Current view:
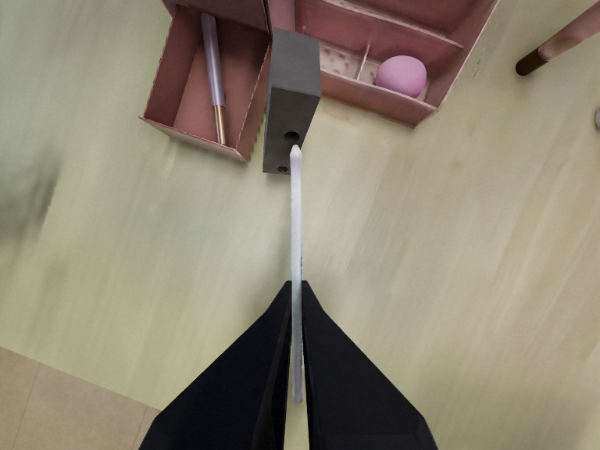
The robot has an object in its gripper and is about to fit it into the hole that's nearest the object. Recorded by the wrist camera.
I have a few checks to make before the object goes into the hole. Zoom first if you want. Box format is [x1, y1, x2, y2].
[240, 110, 340, 210]
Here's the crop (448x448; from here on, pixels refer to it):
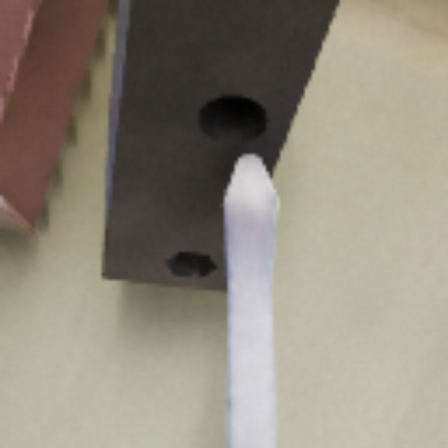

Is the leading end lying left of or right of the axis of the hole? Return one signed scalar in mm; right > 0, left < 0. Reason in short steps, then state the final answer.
Leading end at (249, 162), hole at (233, 120)
Gap along the axis ≈ 2.4 mm
Pushed straight in, it lands at (249, 149)
Its miss has a component of 16.6 px right
Scale that way ≈ 6.37 px/mm
Offset = 16.6 / 6.37 = 2.6 mm
Final answer: 2.6

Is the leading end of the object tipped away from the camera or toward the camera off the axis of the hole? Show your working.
If it were straight, the object would be seen about 53° from end-on
It's seen about 49° from end-on
Its back end leans 53 - 49 = 4° toward the camera, so its leading end points away from the camera
Final answer: Away

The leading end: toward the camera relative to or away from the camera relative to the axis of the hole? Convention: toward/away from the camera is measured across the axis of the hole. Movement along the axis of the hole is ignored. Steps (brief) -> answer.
Leading end at (249, 162), hole at (233, 120)
Gap along the axis ≈ 2.4 mm
Pushed straight in, it lands at (249, 149)
Its miss has a component of 28.9 px away from the camera
Scale that way ≈ 4.28 px/mm
Offset = 28.9 / 4.28 = 6.8 mm
Final answer: Away

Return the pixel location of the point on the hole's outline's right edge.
(268, 121)

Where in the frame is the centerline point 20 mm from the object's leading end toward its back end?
(250, 269)

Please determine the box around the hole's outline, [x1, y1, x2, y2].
[197, 95, 268, 143]

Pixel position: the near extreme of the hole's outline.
(232, 95)

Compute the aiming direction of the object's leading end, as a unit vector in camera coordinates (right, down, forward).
[-0.01, -0.95, 0.32]

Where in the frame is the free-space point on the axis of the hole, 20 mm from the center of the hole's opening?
(233, 236)
